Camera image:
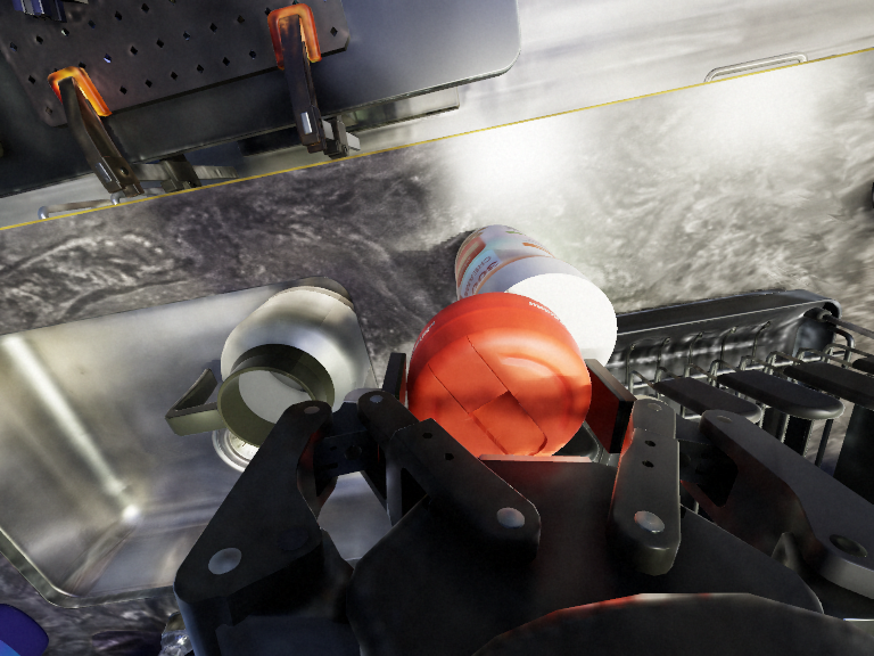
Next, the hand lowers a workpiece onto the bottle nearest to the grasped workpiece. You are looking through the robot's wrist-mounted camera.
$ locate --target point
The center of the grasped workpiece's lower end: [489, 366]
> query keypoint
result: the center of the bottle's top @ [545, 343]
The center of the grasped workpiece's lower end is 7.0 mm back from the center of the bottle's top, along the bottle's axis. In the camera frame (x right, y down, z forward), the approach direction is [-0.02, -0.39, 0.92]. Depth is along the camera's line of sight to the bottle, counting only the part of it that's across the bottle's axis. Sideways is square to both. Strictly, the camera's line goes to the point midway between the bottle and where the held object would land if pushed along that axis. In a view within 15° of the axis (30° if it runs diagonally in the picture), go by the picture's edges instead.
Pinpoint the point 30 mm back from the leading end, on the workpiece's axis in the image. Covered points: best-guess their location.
[499, 411]
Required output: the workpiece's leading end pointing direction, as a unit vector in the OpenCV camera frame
[-0.01, -0.49, 0.87]
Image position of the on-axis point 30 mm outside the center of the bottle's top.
[566, 376]
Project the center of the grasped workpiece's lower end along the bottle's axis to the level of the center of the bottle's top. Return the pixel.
[487, 359]
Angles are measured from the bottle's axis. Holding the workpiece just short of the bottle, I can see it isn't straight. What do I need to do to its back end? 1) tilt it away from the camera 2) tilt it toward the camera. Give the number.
2
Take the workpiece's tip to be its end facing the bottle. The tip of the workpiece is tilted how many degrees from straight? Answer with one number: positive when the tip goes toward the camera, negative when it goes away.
+6°
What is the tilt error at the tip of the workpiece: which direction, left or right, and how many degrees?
Right, 3°
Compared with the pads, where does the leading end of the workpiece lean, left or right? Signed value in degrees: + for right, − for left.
1
